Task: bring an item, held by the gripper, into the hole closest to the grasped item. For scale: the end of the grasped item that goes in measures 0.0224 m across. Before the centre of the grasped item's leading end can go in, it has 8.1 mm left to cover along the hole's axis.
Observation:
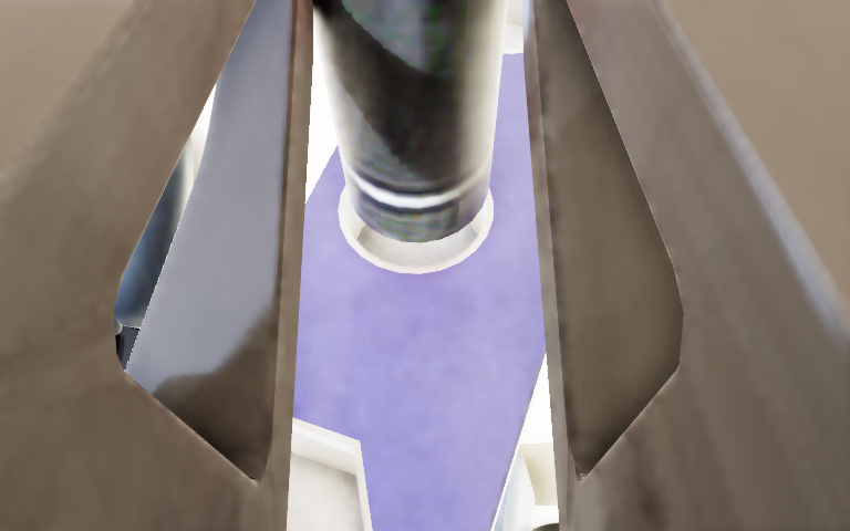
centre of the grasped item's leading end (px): x=418, y=185
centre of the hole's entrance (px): x=415, y=207
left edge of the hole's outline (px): x=344, y=209
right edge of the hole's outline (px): x=486, y=204
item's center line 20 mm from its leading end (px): x=413, y=108
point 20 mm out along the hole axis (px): x=413, y=127
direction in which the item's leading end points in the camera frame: [0.02, 0.43, 0.90]
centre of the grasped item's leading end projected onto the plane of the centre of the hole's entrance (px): x=418, y=214
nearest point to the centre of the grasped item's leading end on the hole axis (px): x=414, y=177
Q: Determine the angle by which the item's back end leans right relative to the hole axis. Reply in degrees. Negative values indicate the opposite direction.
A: -1
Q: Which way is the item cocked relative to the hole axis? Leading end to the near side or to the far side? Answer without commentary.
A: far side
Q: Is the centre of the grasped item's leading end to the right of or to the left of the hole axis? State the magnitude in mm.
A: 0 mm
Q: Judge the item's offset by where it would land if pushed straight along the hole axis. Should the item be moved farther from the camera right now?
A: Yes
